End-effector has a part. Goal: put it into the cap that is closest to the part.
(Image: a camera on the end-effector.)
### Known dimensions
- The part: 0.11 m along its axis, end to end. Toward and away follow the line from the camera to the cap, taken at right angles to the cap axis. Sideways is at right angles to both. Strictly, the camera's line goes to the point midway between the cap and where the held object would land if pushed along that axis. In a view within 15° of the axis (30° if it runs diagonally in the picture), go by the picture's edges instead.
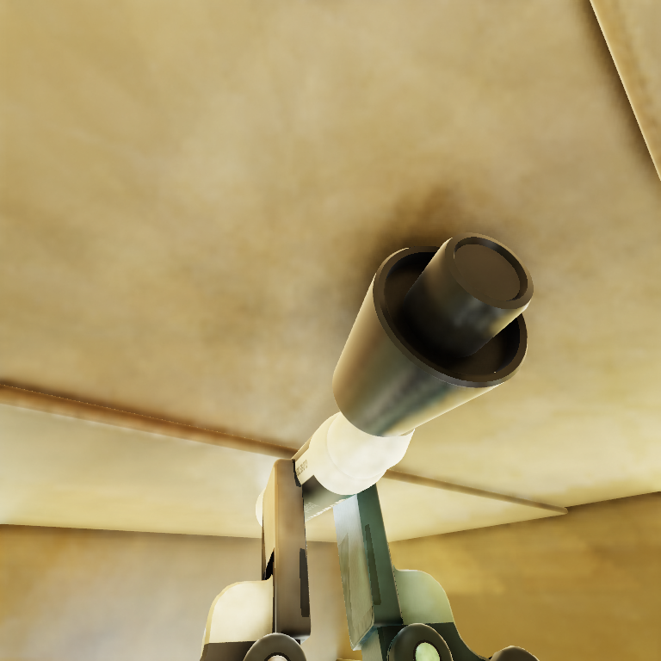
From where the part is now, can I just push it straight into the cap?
Not yet. Move the part 5 mm toward the top of the picture and 3 mm nearer to the camera. Then push it straight in.
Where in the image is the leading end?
(396, 413)
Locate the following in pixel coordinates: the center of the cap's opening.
(377, 390)
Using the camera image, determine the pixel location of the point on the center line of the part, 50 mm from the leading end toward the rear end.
(319, 475)
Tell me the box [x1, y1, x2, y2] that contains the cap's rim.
[333, 350, 420, 435]
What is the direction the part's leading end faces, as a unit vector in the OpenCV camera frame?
[0.29, -0.52, -0.80]
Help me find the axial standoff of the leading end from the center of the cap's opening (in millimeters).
6 mm
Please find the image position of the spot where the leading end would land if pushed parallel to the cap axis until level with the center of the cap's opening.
(412, 400)
